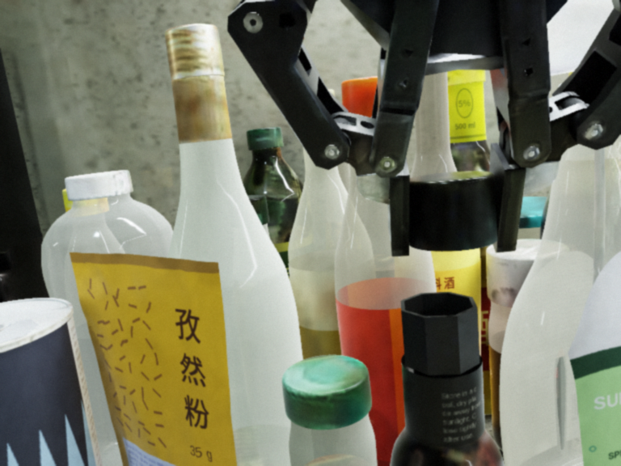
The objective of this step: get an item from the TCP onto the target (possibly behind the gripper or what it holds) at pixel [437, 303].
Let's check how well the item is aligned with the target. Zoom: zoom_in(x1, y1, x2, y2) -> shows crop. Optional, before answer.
zoom_in(370, 180, 570, 380)
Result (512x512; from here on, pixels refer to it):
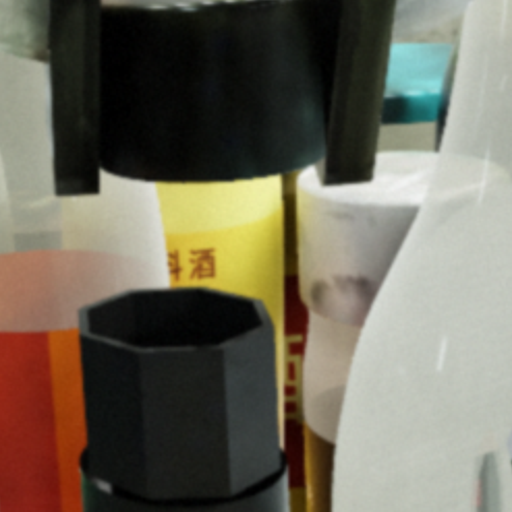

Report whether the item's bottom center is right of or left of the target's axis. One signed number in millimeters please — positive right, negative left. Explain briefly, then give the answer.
Bottom at (209, 157), target at (172, 317)
Gap along the axis ≈ 20.1 mm
Pushed straight on, it lands at (216, 282)
Its miss has a component of 45.2 px right
Scale that way ≈ 6.88 px/mm
Offset = 45.2 / 6.88 = 6.6 mm
Answer: 6.6

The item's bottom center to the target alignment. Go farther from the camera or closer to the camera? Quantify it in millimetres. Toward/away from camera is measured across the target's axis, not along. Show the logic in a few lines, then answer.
Bottom at (209, 157), target at (172, 317)
Gap along the axis ≈ 20.1 mm
Pushed straight on, it lands at (216, 282)
Its miss has a component of 33.6 px farther from the camera
Scale that way ≈ 2.18 px/mm
Offset = 33.6 / 2.18 = 15.4 mm
Answer: closer, 15.4 mm

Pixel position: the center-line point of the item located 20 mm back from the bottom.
(202, 27)

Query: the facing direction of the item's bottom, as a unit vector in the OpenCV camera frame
[0.11, 0.98, 0.18]

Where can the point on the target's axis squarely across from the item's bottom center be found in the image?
(164, 183)

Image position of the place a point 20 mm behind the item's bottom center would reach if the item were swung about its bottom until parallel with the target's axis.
(202, 27)
